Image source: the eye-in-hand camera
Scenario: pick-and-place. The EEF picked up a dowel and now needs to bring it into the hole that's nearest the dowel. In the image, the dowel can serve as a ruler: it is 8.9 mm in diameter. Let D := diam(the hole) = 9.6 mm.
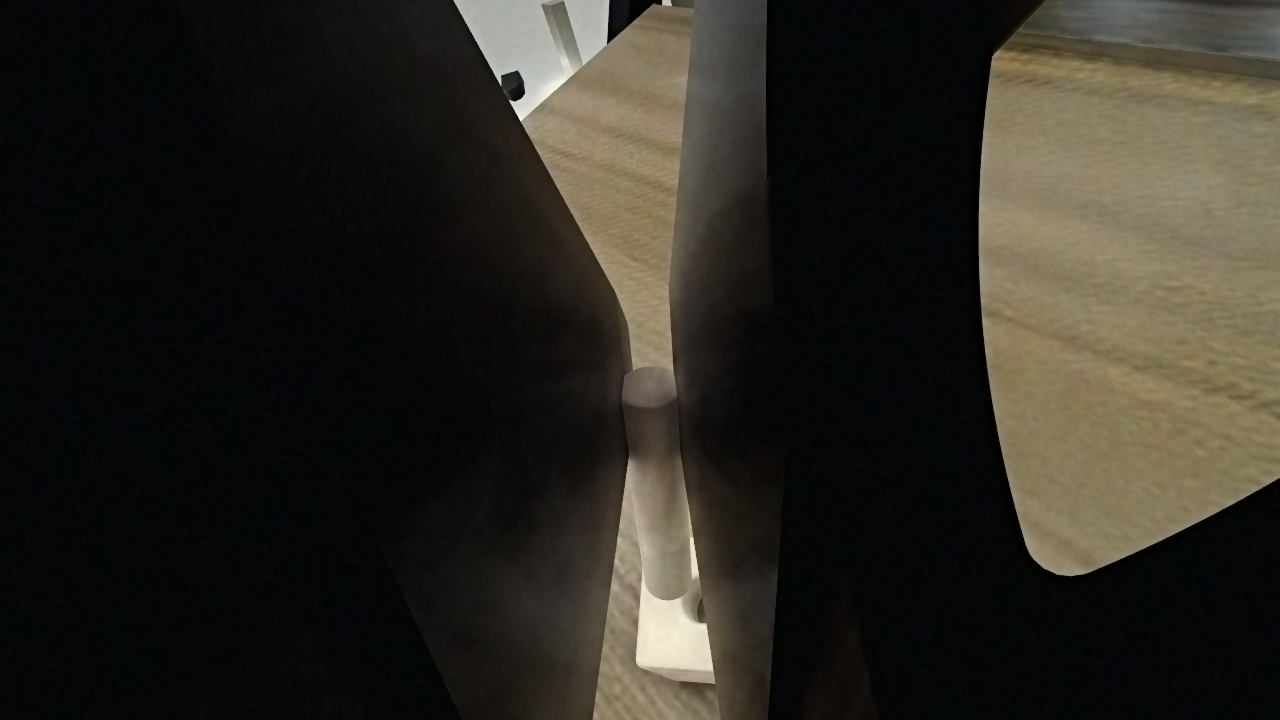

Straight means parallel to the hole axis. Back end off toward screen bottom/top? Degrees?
Toward screen top, 18°
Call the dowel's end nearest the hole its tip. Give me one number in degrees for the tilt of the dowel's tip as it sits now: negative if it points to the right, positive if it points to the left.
+14°
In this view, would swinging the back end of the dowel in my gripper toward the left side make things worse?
No
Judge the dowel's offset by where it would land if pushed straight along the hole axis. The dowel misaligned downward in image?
Yes
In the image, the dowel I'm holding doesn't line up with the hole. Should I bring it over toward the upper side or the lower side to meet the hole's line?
upper
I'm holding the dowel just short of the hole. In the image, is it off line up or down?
down
